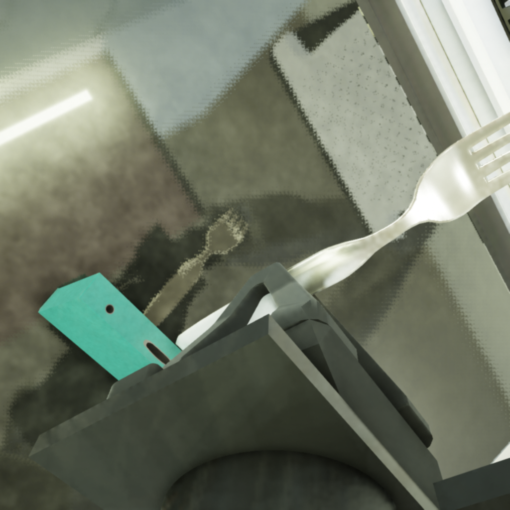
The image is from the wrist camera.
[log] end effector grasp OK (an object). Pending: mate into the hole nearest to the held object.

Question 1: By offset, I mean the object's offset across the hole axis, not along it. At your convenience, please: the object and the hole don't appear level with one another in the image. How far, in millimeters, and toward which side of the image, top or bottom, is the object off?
Toward the top, 1 mm
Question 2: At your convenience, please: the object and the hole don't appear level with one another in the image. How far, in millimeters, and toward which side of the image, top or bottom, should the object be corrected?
Toward the bottom, 1 mm
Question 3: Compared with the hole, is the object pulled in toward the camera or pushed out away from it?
Pushed out
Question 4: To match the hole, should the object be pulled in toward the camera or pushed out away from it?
Pulled in
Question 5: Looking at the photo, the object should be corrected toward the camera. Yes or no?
Yes
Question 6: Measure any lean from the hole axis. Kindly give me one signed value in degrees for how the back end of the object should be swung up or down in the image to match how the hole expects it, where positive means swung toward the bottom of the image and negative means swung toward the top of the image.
+16°
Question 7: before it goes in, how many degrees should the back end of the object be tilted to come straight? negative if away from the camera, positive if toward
+14°
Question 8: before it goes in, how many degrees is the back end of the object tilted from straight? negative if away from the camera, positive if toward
-14°
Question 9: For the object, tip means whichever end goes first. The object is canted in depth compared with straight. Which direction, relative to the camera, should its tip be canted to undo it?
Away from the camera
